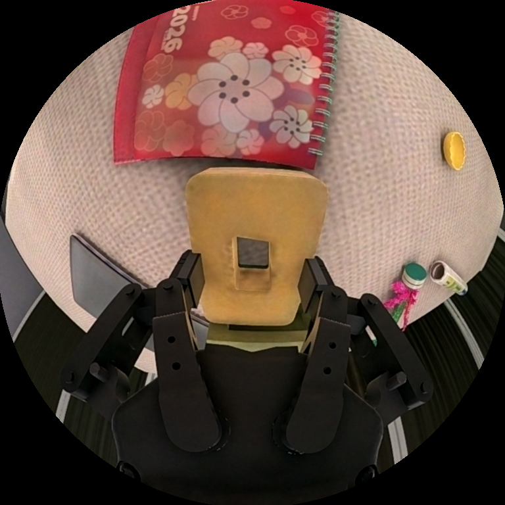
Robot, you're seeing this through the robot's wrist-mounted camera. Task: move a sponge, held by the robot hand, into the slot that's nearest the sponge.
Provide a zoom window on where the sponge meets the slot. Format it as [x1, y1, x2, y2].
[160, 120, 430, 390]
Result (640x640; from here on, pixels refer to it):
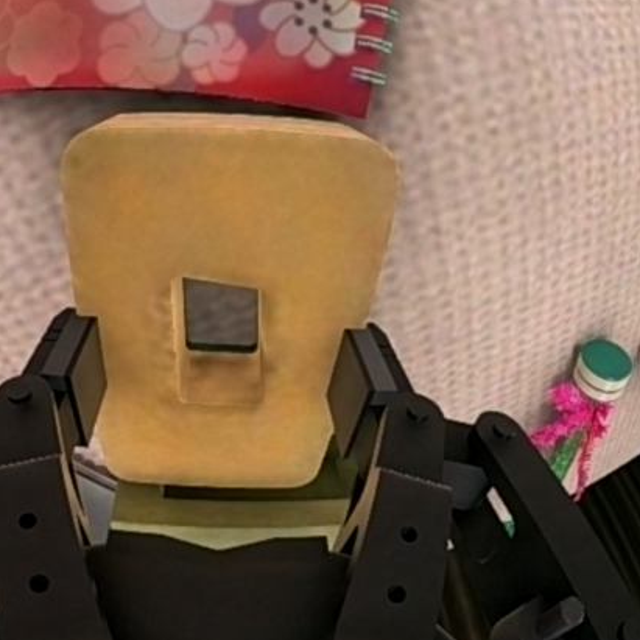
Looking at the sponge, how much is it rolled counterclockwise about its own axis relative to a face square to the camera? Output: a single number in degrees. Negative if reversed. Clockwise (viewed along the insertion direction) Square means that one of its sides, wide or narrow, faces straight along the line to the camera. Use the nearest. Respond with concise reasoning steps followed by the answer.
Across its leading end, its midline runs from (126,450) to (297,457)
Square to the camera, that would run from (126,449) to (297,458)
So it's rolled about 1° counterclockwise
=> +1
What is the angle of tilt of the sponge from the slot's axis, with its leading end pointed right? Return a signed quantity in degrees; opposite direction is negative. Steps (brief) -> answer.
Leading end at (211,455)
50 mm back along its center line: (217,347)
If it were straight, that would be at (223,349)
The difference has a component of 5.7 px left
At about 3.54 px/mm, that's 5.7 / 3.54 = 1.6 mm
Its rear end leans asin(1.6 / 50) = 2° that way, so its leading end points right
=> +2
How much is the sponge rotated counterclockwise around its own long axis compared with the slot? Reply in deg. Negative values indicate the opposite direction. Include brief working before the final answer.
Across its leading end, its midline runs from (126,450) to (297,457)
Matched to the slot, that would run from (125,452) to (296,455)
So it's rolled about 1° clockwise
=> -1
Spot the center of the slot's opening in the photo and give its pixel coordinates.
(263,465)
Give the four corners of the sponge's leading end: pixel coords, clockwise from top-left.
(132,422), (293,428), (301,489), (119,481)
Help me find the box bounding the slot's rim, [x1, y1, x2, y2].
[158, 429, 366, 498]
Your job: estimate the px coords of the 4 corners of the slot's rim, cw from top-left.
(165,429), (348,433), (366,497), (158,498)
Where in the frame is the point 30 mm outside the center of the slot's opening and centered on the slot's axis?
(277,410)
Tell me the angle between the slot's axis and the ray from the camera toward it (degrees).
36
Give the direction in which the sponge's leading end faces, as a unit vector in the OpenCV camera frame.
[-0.05, 0.83, 0.55]
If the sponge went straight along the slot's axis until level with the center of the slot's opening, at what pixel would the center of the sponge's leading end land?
(211,457)
